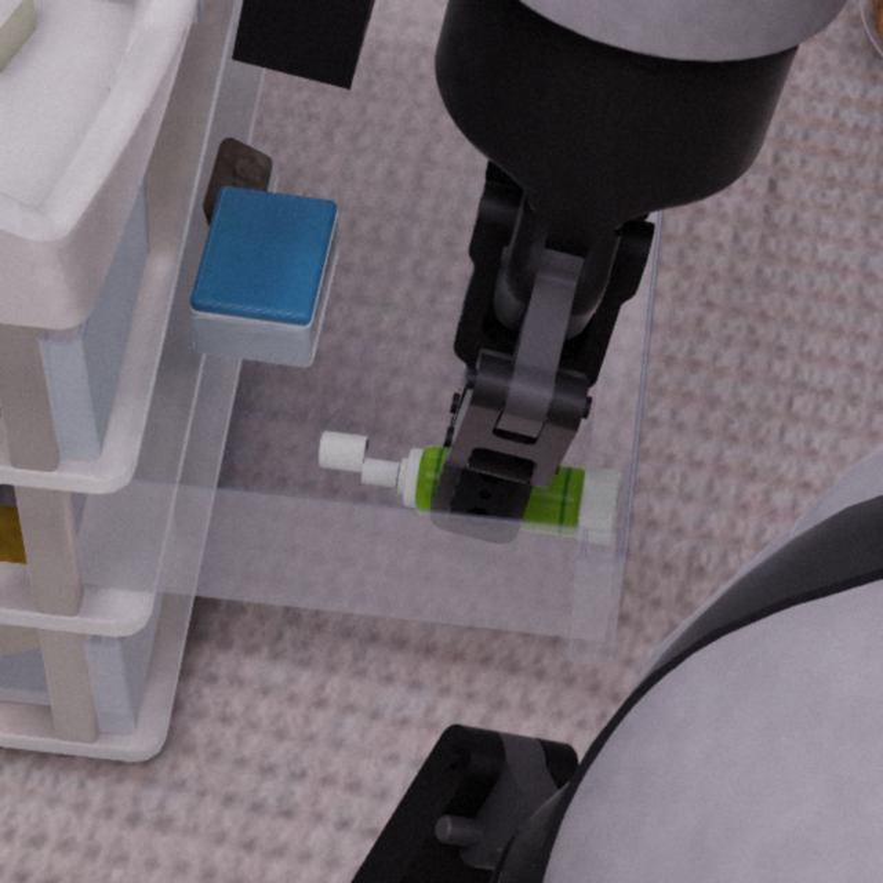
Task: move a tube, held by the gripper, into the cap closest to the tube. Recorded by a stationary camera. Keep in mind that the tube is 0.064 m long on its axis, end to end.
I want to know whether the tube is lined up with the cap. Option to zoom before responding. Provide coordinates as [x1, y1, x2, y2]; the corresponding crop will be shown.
[320, 380, 460, 520]
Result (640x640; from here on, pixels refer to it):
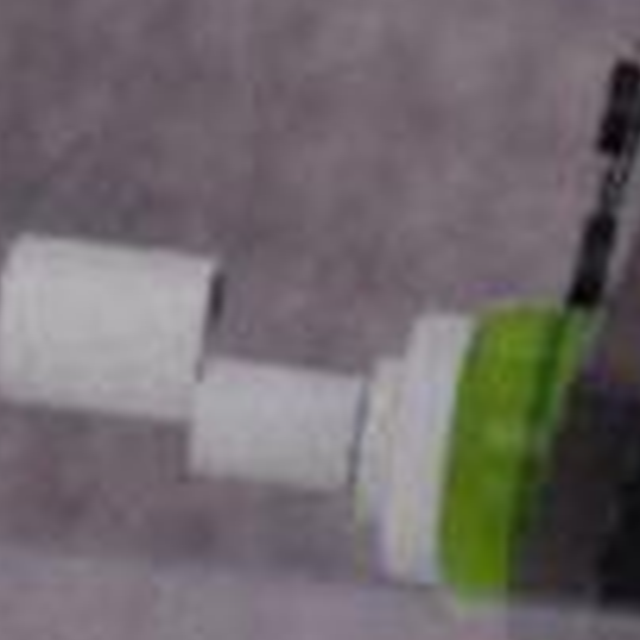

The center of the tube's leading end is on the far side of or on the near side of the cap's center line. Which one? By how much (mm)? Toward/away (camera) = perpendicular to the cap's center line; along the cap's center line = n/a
Can't tell exactly from this view: somewhere between 16 mm to the near side and 0 mm. A closer look or another angle would help.
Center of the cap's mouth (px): (208, 340)
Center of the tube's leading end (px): (200, 412)
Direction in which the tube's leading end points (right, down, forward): [-0.99, -0.15, 0.08]
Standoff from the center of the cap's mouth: 0 mm
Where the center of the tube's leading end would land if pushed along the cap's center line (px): (196, 412)
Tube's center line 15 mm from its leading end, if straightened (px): (473, 446)
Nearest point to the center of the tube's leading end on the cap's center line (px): (212, 341)
